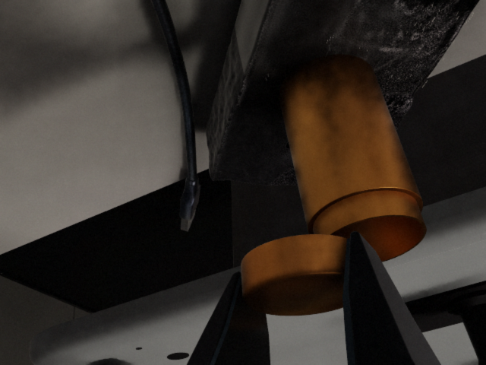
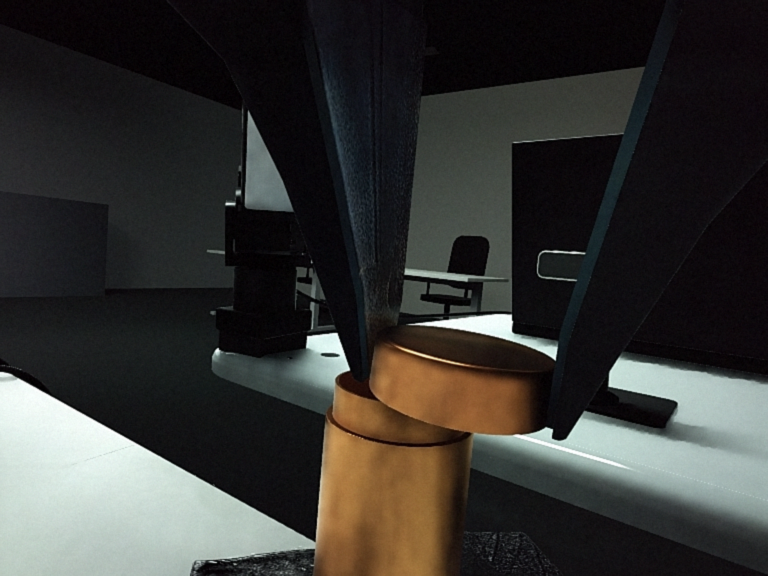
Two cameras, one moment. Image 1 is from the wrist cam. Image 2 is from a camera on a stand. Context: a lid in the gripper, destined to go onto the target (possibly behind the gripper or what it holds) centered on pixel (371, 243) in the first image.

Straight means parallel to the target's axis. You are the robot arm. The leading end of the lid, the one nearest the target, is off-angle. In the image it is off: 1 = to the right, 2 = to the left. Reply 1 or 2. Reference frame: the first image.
1
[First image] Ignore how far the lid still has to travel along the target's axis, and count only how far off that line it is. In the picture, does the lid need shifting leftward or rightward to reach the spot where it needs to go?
It needs shifting rightward.
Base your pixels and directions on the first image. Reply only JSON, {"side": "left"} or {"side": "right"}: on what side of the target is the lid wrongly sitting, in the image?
{"side": "left"}
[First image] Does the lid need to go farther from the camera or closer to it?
Farther from the camera, by 5.6 mm.
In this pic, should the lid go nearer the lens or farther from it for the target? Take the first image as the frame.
Farther
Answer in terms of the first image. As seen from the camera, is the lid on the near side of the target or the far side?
near
